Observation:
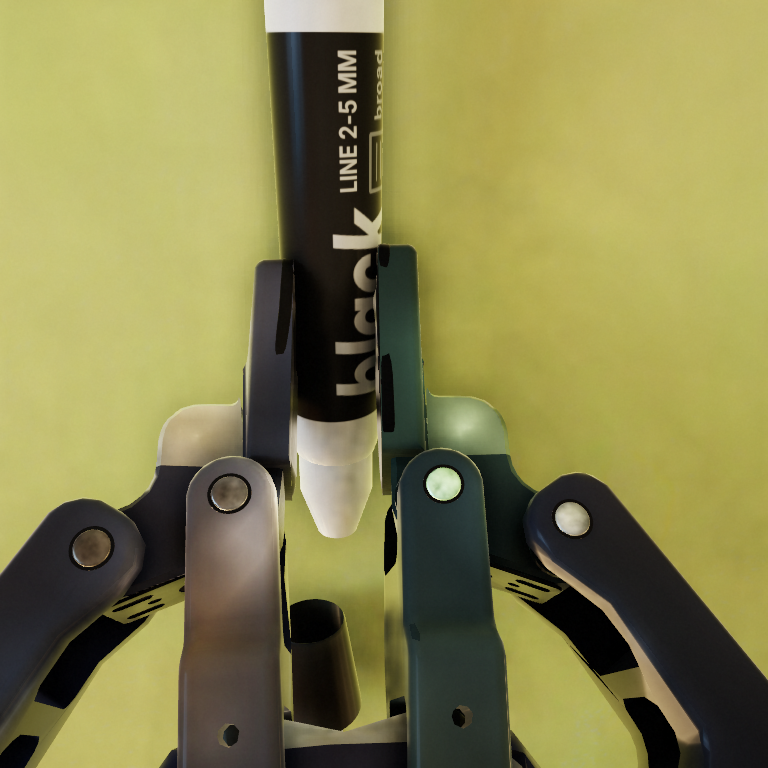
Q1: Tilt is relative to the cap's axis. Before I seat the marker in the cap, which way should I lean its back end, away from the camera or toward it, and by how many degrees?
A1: Away from the camera, by 3.9 degrees.
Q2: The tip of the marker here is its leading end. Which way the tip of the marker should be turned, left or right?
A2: It should be turned to the right.
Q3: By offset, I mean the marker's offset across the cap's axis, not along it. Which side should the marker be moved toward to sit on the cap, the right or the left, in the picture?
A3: left
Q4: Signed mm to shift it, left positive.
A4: 7.9 mm
